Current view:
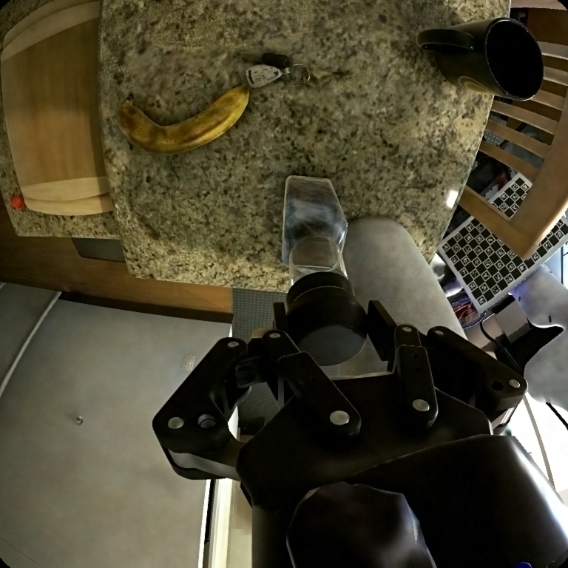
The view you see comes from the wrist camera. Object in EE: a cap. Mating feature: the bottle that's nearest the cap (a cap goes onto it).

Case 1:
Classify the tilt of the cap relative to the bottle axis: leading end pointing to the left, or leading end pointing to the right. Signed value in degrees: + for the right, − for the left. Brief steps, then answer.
Leading end at [320, 298]
30 mm back along its center line: [327, 331]
If it were straight, that would be at [324, 332]
The difference has a component of 3.1 px to the right
At about 1.62 px/mm, that's 3.1 / 1.62 = 1.9 mm
Its back end leans asin(1.9 / 30) = 4° that way, so its leading end points to the left
Answer: -4
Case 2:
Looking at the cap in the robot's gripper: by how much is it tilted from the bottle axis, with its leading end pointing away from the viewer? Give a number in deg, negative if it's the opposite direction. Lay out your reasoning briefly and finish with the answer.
If it were straight, the cap would be seen about 45° from end-on
It's seen about 44° from end-on
Its back end leans 45 - 44 = 1° toward the viewer, so its leading end points away from the viewer
Answer: 1
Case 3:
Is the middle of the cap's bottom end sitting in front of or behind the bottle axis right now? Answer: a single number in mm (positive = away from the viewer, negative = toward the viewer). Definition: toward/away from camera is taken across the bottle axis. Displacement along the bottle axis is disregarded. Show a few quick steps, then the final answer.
Leading end at [320, 298], bottle at [319, 290]
Gap along the axis ≈ 11.1 mm
Pushed straight on, it lands at [319, 288]
Its miss has a component of 2.2 px toward the viewer
Scale that way ≈ 1.01 px/mm
Offset = 2.2 / 1.01 = 2.2 mm
Answer: -2.2
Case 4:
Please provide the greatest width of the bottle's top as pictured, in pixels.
59
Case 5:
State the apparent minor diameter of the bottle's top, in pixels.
43
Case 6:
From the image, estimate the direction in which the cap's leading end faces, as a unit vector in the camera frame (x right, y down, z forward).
[-0.04, -0.63, 0.77]
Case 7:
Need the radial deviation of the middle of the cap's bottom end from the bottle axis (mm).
2.2
